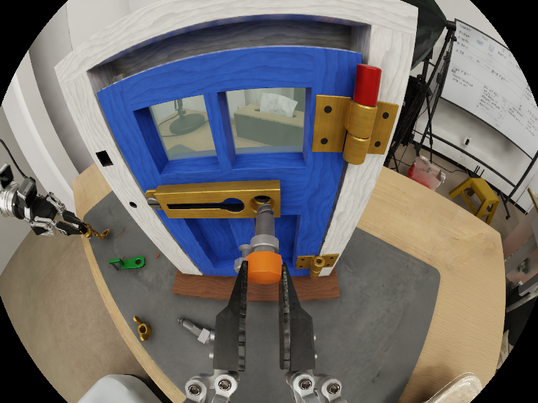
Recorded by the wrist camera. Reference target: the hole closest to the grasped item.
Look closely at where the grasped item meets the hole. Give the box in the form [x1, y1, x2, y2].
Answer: [230, 180, 330, 280]
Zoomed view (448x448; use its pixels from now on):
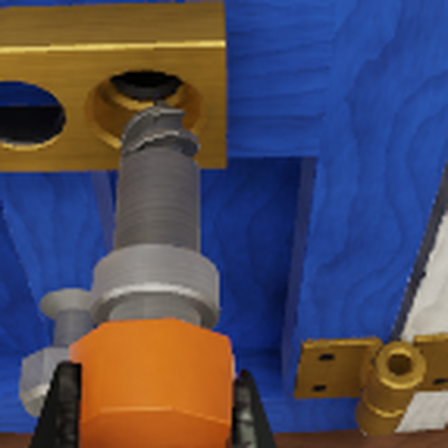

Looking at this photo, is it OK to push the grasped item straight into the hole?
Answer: Not yet. Move the grasped item 2 mm left and 2 mm away from the camera. Then slide it straight in.

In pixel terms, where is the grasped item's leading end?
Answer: [160, 103]

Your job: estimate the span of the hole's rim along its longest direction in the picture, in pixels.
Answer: 111 px

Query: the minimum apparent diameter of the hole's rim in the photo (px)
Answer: 73 px

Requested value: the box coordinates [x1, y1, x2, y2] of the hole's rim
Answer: [90, 73, 200, 146]

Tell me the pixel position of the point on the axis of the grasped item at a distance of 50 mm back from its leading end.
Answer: [152, 402]

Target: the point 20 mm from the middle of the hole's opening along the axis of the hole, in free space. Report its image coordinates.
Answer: [141, 214]

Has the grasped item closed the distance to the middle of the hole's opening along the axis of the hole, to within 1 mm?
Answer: yes

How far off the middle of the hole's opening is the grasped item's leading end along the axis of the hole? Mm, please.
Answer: 0 mm

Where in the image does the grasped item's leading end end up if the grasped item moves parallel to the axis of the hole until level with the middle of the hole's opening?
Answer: [160, 101]
